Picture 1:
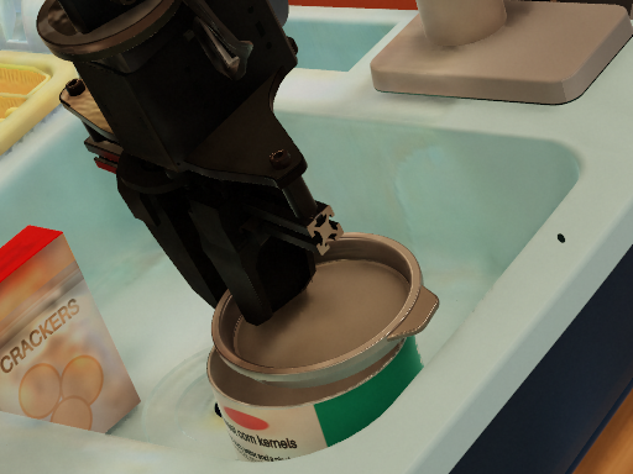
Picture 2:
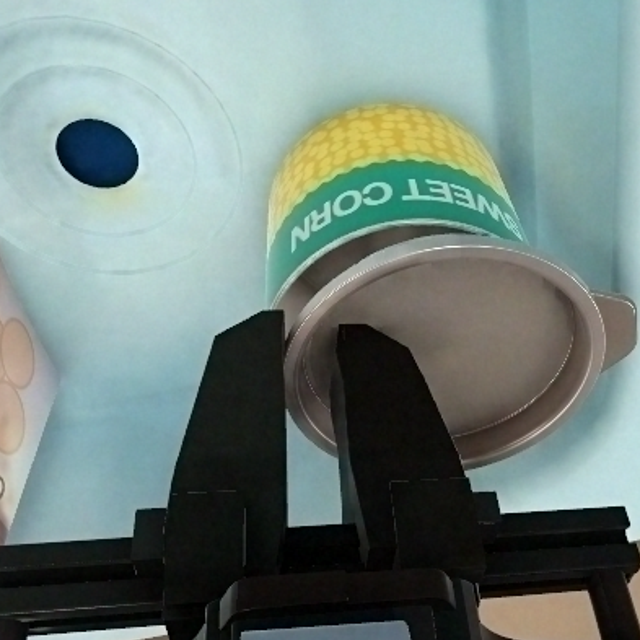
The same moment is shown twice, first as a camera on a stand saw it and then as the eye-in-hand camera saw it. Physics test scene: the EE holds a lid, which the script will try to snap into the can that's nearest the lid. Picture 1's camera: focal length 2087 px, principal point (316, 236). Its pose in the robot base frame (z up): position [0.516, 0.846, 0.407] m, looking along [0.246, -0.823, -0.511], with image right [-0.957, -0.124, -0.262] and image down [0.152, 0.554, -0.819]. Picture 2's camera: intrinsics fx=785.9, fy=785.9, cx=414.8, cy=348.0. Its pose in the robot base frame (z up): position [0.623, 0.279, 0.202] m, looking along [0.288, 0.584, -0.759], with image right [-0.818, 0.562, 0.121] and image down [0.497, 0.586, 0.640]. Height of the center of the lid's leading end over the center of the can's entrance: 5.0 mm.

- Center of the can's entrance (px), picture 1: (306, 342)
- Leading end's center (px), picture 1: (323, 324)
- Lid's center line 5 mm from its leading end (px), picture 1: (318, 310)
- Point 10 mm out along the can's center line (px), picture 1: (297, 314)
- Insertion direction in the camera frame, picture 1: [0.26, 0.82, 0.51]
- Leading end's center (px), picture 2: (439, 345)
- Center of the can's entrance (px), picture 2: (411, 346)
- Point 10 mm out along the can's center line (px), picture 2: (417, 379)
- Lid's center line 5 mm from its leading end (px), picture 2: (443, 363)
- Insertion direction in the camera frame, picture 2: [-0.12, -0.64, 0.76]
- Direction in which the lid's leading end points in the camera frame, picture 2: [-0.13, -0.69, 0.71]
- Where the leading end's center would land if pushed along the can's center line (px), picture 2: (435, 329)
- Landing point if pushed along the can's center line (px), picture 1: (328, 338)
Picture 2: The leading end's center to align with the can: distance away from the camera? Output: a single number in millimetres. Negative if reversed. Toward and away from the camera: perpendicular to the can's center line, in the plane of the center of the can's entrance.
3.2
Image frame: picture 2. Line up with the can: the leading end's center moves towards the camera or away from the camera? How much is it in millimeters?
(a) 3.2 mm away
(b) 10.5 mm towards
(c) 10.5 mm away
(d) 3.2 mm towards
a
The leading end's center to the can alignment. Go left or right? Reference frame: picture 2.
Left
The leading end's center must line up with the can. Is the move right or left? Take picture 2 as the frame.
Left
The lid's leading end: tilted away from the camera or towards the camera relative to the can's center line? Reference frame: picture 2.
Towards
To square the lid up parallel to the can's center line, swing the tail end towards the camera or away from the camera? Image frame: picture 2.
Towards
